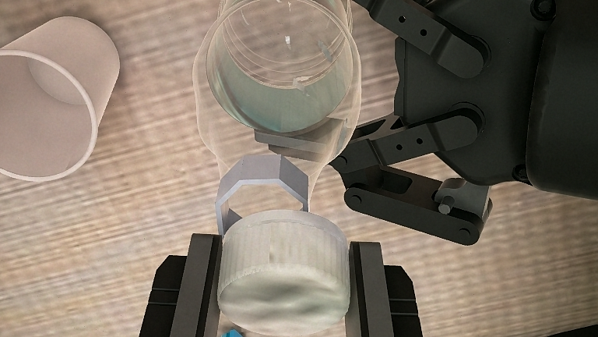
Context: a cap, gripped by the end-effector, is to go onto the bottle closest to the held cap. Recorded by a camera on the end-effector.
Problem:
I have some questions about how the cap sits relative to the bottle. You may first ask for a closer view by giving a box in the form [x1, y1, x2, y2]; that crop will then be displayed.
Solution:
[110, 77, 370, 337]
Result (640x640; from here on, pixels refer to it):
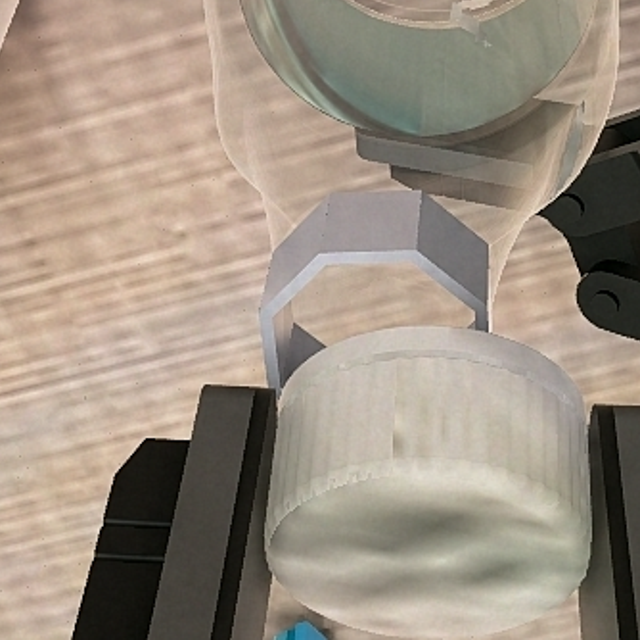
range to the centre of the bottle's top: 18.0 cm
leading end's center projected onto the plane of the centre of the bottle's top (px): (435, 356)
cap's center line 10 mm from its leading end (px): (429, 504)
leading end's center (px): (432, 419)

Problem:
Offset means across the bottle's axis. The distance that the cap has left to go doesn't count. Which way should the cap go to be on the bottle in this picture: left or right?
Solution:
left

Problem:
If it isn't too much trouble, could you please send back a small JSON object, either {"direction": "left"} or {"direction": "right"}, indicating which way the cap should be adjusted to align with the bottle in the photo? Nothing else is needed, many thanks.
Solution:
{"direction": "left"}
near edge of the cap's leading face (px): (443, 324)

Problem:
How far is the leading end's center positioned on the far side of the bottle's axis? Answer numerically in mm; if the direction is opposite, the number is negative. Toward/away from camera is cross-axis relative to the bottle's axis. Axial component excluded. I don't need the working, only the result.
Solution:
0.1
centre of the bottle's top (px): (376, 350)
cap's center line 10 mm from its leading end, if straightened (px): (429, 480)
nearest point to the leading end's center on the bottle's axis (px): (369, 413)

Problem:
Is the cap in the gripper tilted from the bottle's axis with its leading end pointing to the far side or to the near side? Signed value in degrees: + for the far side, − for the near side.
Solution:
-19

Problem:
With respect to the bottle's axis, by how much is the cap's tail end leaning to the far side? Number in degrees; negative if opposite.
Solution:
19
